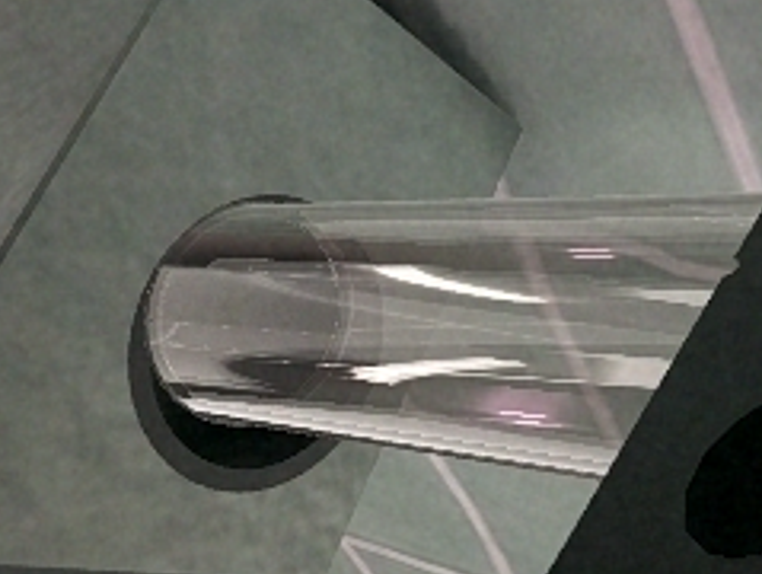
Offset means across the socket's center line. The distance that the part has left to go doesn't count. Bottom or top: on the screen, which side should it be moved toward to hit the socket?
bottom
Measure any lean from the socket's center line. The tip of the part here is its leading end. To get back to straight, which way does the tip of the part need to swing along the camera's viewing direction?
Toward the camera
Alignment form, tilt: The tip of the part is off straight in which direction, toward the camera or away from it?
The tip is off straight by 7° away from the camera.
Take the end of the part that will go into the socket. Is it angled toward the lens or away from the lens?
Away from the lens
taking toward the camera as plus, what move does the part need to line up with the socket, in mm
-4.1 mm
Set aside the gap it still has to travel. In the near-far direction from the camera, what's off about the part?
It's too near the camera.
